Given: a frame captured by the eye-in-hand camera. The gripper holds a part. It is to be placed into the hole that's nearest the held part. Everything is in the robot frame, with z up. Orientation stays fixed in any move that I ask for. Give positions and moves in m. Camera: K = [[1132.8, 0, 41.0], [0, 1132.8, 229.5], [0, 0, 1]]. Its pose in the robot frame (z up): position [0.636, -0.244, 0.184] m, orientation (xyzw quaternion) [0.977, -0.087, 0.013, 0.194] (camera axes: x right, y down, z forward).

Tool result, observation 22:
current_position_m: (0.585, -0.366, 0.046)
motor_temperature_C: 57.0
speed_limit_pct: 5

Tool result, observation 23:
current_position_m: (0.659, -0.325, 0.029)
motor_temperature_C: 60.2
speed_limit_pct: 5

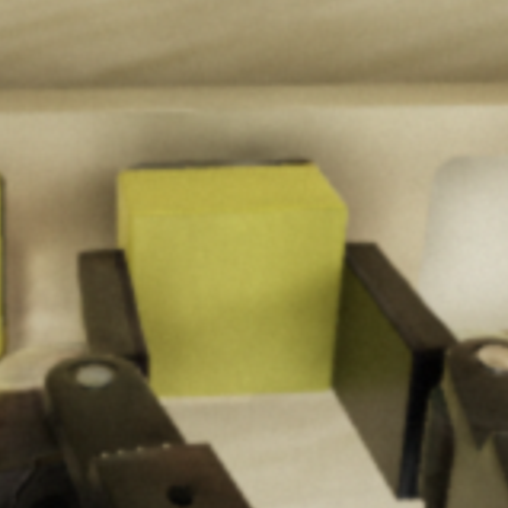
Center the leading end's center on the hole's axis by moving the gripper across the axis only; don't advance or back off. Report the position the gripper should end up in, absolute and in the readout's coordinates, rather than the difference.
(0.661, -0.330, 0.029)
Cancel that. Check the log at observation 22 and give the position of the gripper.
(0.585, -0.366, 0.046)
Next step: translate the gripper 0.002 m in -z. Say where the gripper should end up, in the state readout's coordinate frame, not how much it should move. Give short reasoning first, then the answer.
Now at (0.659, -0.325, 0.029)
Move by (0.000, 0.000, -0.002)
x: 0.659 + 0.000 = 0.659
y: -0.325 + 0.000 = -0.325
z: 0.029 - 0.002 = 0.027
Final answer: (0.659, -0.325, 0.027)
